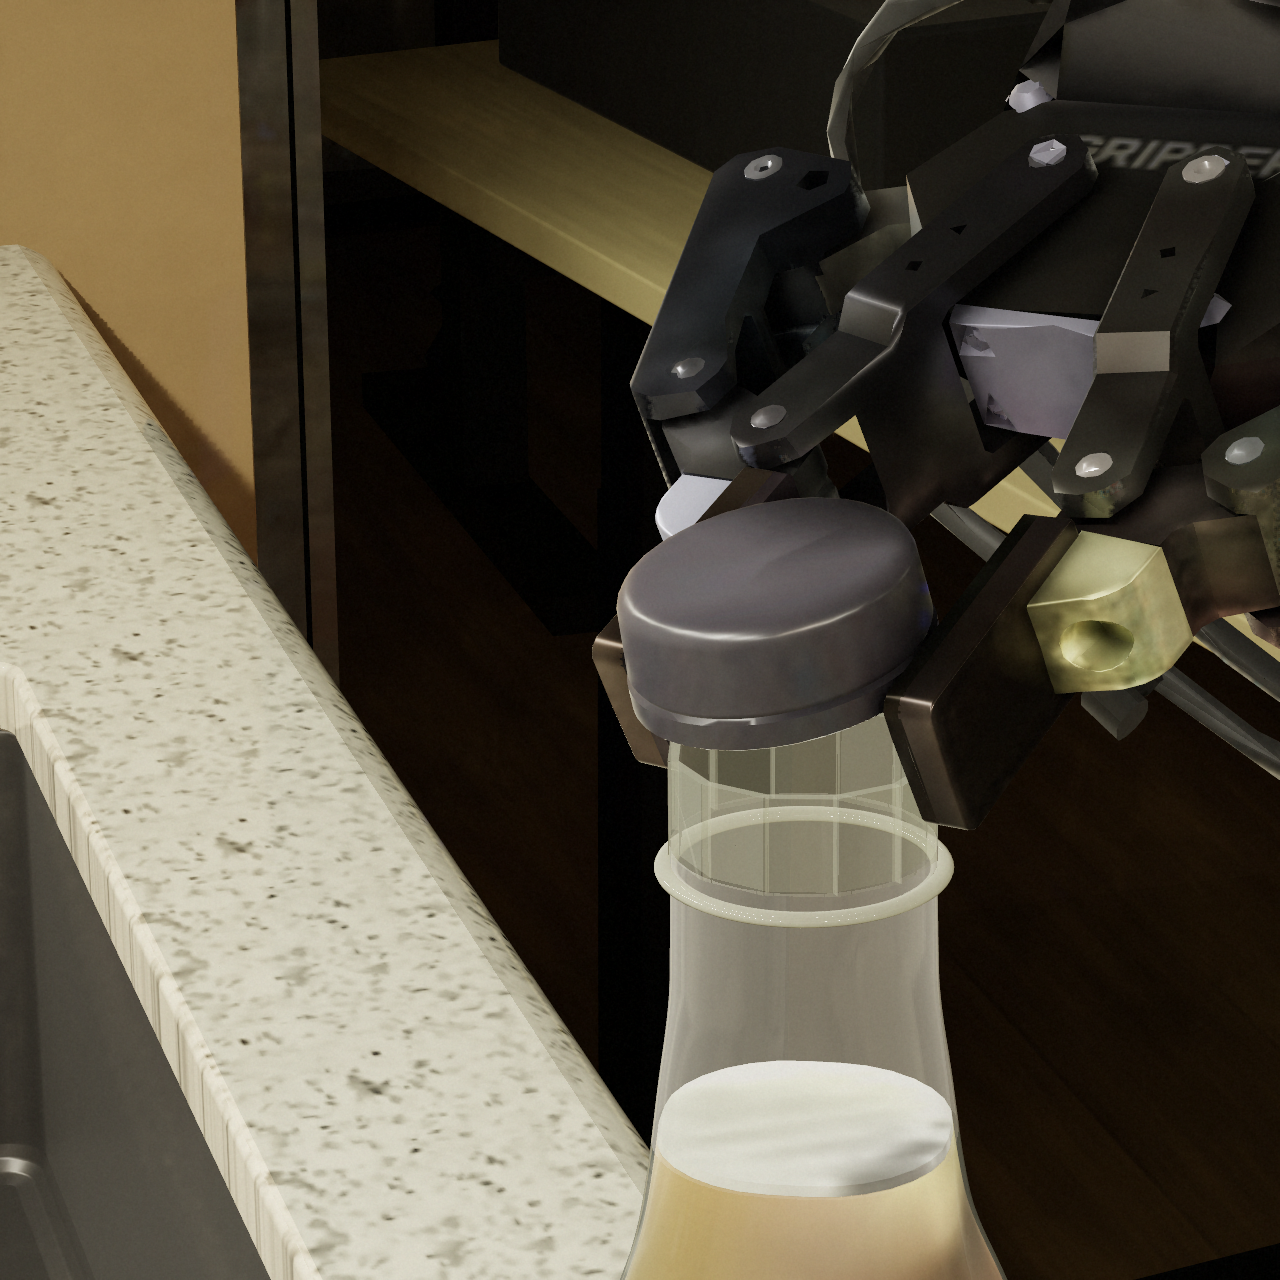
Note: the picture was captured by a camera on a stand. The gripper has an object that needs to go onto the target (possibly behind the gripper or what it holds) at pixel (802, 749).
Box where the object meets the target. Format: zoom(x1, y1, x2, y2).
zoom(530, 490, 1030, 990)
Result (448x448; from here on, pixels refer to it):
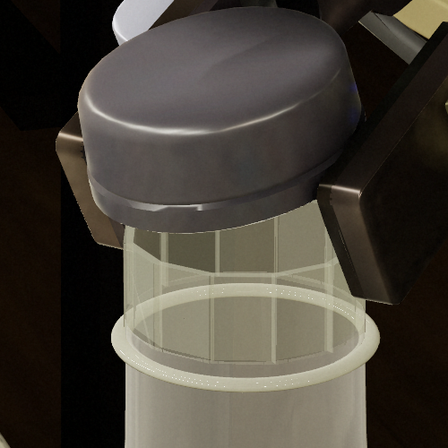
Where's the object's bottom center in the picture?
(231, 163)
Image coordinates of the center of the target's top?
(244, 232)
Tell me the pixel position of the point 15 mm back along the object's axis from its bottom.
(210, 69)
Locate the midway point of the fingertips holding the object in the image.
(214, 227)
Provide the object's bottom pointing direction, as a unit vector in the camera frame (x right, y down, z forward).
[0.21, 0.88, 0.43]
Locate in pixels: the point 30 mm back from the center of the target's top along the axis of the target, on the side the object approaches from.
(244, 31)
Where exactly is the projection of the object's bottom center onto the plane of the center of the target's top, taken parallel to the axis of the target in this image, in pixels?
(231, 229)
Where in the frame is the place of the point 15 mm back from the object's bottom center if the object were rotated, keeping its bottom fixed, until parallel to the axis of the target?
(231, 62)
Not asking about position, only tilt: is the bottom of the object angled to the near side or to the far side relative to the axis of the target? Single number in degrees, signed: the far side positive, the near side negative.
7
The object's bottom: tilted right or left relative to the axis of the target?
right
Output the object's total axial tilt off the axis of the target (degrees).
13°
